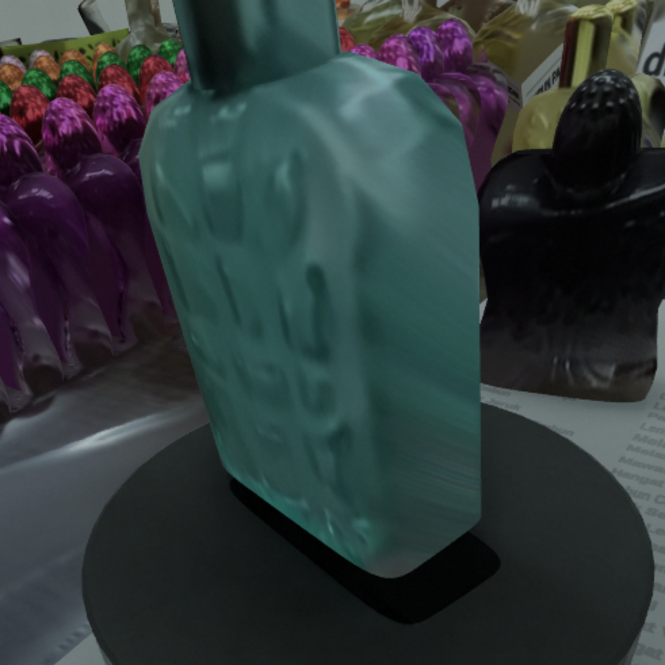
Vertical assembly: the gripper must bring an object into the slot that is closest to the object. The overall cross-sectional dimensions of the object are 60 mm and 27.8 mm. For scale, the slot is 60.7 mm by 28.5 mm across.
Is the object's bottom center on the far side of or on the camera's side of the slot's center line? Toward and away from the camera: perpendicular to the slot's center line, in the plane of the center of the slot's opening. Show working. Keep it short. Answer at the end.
Bottom at [338, 489], slot at [351, 518]
Gap along the axis ≈ 2.9 mm
Pushed straight in, it lands at [339, 500]
Its miss has a component of 18.4 px away from the camera
Scale that way ≈ 2.92 px/mm
Offset = 18.4 / 2.92 = 6.3 mm
Final answer: far side
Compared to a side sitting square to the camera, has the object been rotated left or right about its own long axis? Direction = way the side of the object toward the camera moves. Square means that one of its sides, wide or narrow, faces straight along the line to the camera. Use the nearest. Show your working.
Across its bottom, its midline runs from [288, 521] to [386, 459]
Square to the camera, that would run from [275, 500] to [402, 478]
So it's rolled about 34° right
Final answer: right
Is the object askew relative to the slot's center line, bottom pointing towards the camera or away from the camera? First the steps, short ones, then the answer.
Bottom at [338, 489]
50 mm back along its center line: [298, 257]
If it were straight, that would be at [325, 250]
The difference has a component of 2.8 px towards the camera
At about 1.99 px/mm, that's 2.8 / 1.99 = 1.4 mm
Its top leans asin(1.4 / 50) = 2° that way, so its bottom points away from the camera
Final answer: away
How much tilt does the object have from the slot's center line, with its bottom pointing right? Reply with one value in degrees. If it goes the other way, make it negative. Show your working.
Bottom at [338, 489]
50 mm back along its center line: [298, 257]
If it were straight, that would be at [325, 250]
The difference has a component of 27.0 px left
At about 5.98 px/mm, that's 27.0 / 5.98 = 4.5 mm
Its top leans asin(4.5 / 50) = 5° that way, so its bottom points right
Final answer: 5
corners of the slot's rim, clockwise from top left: [217, 483], [315, 436], [515, 560], [402, 636]
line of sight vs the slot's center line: 51 degrees
